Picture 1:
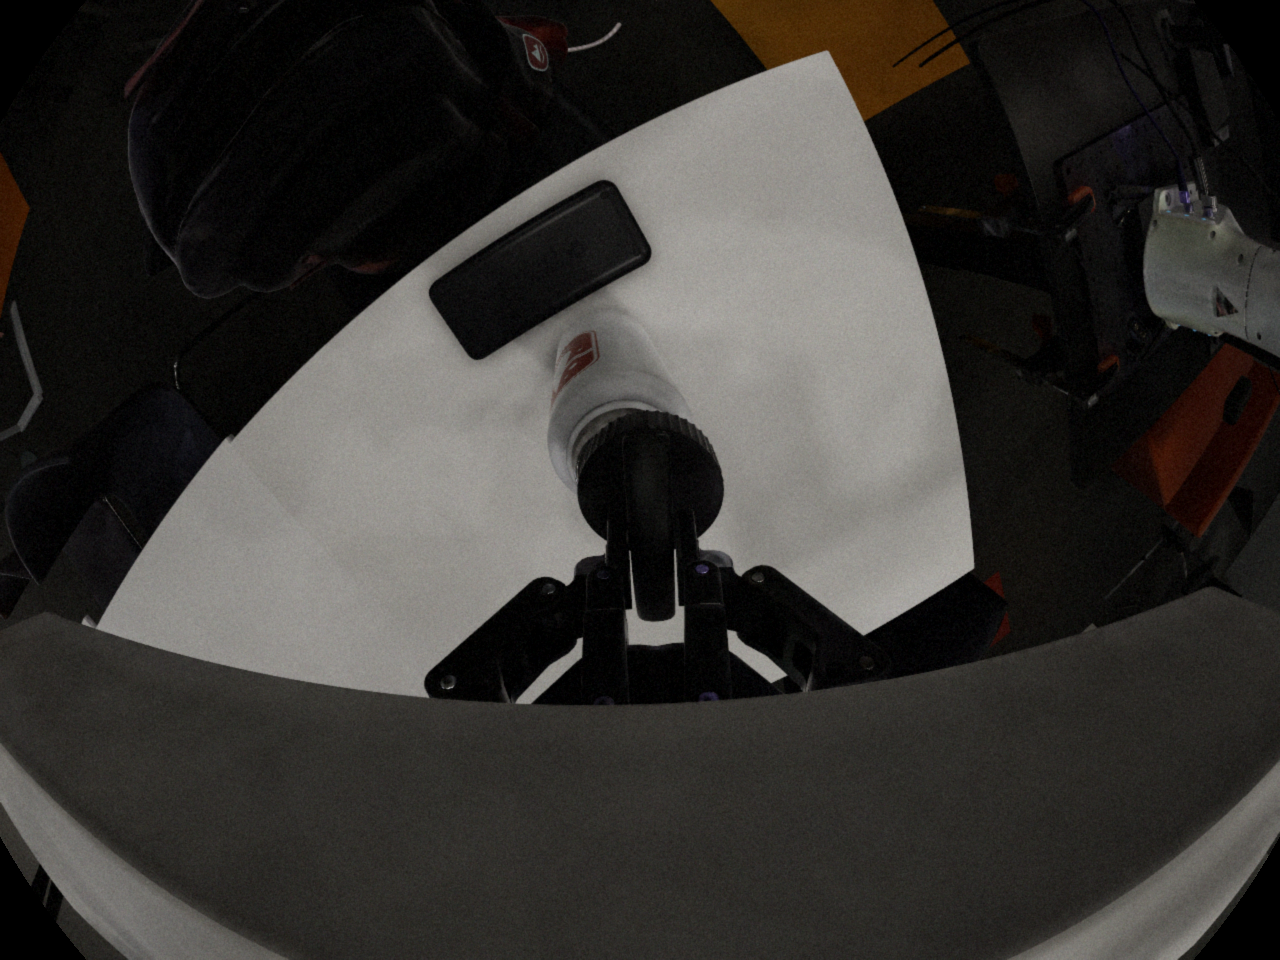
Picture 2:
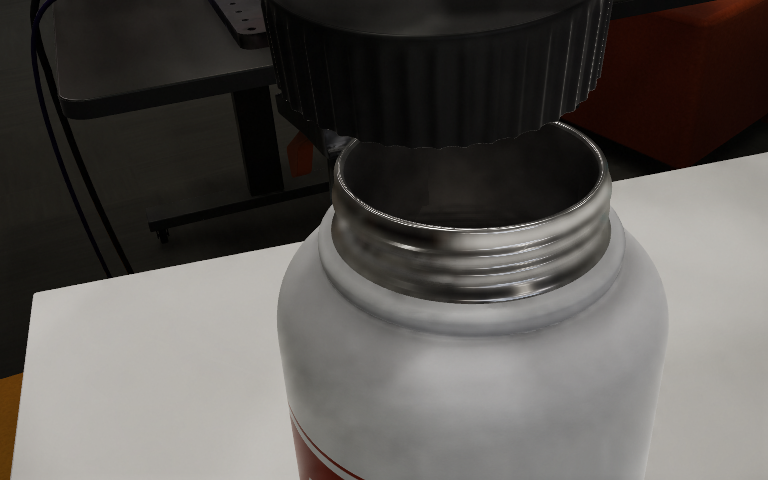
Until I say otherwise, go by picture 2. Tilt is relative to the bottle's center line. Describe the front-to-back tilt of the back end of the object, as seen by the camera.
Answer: Leaning toward the camera
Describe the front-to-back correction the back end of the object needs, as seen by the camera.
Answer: Leaning away from the camera
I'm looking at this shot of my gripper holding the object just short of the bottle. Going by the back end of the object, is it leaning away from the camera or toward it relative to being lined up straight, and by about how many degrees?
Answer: Toward the camera, 7°
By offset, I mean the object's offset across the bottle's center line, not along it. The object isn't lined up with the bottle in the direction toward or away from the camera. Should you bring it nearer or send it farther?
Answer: Nearer
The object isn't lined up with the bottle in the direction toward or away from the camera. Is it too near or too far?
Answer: Too far
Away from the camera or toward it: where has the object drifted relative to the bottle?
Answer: Away from it
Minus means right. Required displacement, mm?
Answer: -6.8 mm
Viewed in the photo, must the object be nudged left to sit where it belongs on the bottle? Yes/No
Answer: No
